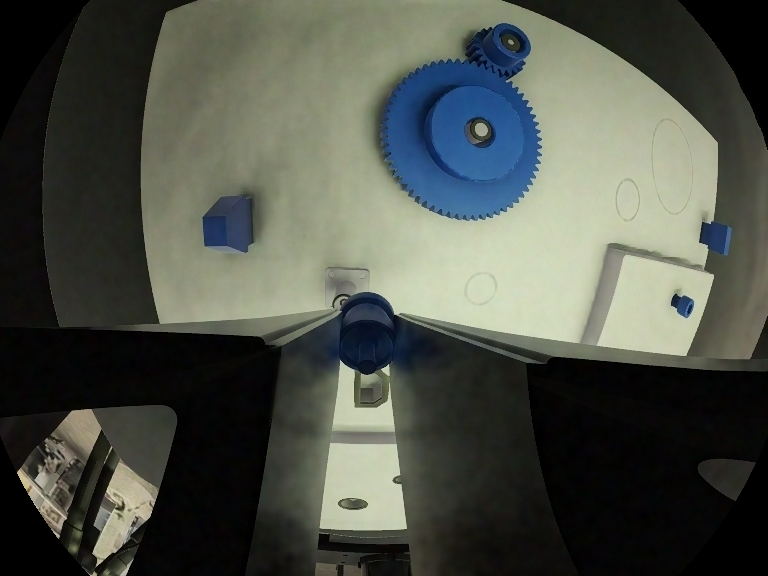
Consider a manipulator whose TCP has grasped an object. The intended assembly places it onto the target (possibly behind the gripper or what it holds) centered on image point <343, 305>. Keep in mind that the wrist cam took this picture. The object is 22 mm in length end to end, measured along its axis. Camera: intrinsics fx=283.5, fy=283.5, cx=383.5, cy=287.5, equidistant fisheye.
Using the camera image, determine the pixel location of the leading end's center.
x=366, y=317
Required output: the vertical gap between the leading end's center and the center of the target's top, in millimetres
24.2 mm
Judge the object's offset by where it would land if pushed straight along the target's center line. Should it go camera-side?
No.
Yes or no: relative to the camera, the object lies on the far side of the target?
No
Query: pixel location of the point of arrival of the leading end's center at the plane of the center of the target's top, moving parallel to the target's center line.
x=366, y=285
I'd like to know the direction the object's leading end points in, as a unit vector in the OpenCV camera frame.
[-0.06, -0.35, 0.94]
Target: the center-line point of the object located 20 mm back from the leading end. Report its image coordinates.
x=367, y=360
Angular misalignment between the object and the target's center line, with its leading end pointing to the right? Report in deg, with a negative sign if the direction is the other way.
0
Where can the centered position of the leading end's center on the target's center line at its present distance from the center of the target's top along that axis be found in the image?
x=337, y=340
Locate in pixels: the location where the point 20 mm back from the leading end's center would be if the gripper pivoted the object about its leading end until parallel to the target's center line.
x=366, y=360
